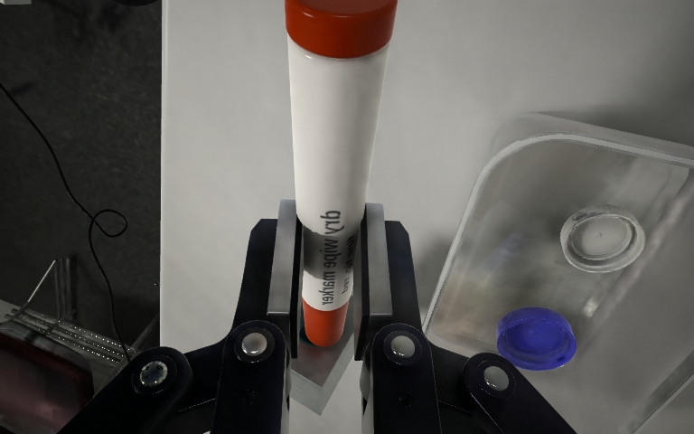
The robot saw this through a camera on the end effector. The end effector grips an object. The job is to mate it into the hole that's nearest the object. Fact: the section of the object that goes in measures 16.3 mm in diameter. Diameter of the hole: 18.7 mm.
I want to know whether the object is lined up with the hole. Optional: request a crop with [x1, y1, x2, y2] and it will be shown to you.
[230, 240, 380, 390]
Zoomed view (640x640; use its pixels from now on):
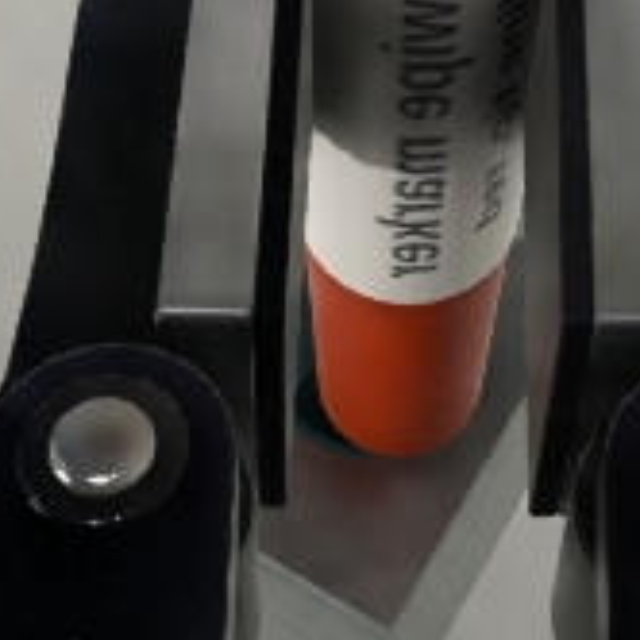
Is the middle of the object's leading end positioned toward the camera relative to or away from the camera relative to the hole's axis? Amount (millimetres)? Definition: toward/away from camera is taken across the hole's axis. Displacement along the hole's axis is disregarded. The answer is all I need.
3.3 mm toward
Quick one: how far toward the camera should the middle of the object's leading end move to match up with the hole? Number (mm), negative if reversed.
-3.3
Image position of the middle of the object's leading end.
(400, 380)
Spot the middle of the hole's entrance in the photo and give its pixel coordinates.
(372, 353)
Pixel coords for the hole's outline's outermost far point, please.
(375, 265)
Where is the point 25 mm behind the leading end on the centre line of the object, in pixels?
(406, 262)
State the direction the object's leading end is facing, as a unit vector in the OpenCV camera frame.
[-0.06, 0.61, 0.79]
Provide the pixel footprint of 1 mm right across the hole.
10.3
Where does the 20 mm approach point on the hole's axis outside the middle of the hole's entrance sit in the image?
(374, 261)
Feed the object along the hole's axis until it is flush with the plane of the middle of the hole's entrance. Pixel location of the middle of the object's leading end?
(399, 387)
